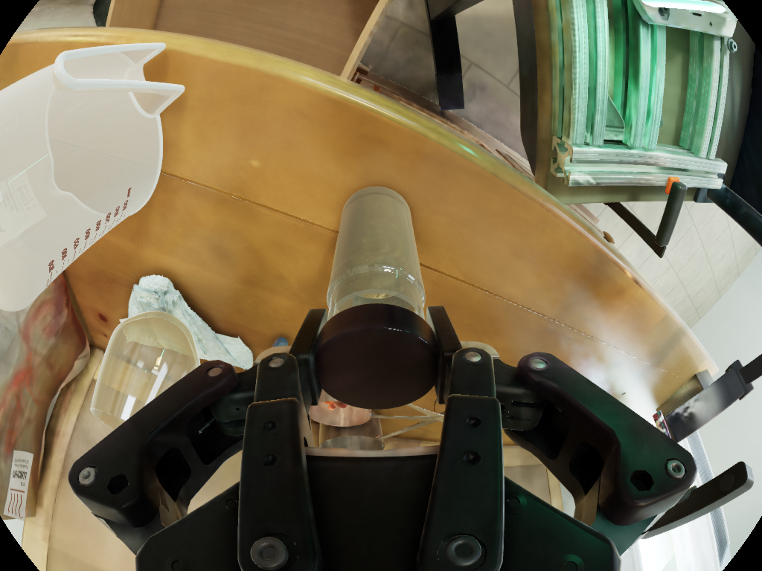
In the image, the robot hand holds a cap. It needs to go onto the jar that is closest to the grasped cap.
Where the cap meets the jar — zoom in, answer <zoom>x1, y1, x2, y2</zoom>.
<zoom>260, 240, 450, 430</zoom>
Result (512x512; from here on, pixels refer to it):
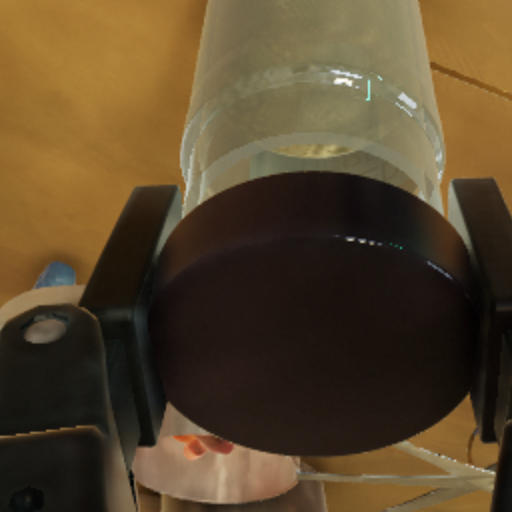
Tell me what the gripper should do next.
Tilt the cap's rear end 9 deg away from the camera, pivoting on its leading end. Then push it straight on.
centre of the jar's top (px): [313, 228]
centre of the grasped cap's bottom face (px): [315, 298]
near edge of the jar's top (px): [312, 131]
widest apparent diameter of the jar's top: 260 px
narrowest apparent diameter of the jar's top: 168 px
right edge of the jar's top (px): [444, 227]
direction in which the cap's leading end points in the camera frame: [-0.01, -0.55, 0.83]
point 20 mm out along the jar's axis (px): [314, 344]
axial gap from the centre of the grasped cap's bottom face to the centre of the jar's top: 12.5 mm
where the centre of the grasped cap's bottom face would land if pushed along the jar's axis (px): [314, 228]
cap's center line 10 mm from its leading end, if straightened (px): [315, 360]
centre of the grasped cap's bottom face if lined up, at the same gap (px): [313, 298]
